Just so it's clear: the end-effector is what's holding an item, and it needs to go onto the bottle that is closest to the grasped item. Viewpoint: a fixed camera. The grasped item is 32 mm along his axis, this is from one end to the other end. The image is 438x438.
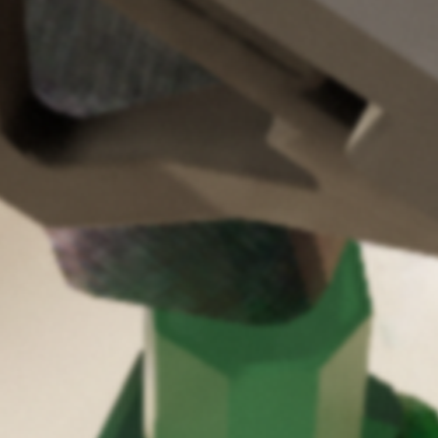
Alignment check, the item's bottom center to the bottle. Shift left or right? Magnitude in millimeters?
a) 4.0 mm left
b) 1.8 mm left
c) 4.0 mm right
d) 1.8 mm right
c
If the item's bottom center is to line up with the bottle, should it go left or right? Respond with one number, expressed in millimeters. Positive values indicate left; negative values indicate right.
-4.0
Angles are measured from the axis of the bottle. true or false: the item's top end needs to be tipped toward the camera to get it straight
false
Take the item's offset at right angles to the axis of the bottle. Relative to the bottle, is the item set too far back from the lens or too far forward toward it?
Too far back from the lens, 4.6 mm.
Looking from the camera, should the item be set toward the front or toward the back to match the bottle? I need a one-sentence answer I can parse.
It should be set toward the front.
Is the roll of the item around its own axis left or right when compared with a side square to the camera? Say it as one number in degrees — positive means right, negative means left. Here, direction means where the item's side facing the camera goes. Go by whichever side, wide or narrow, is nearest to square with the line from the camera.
-34
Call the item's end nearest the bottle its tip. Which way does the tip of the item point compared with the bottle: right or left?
Right
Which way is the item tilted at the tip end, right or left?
Right
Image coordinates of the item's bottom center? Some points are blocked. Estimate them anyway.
(222, 189)
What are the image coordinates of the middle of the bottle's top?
(258, 285)
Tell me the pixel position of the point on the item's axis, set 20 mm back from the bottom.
(179, 61)
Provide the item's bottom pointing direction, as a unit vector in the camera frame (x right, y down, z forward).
[0.16, 0.55, 0.82]
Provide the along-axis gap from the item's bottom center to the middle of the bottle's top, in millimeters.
9.4 mm
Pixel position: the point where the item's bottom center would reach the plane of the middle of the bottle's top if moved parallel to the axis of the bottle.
(220, 247)
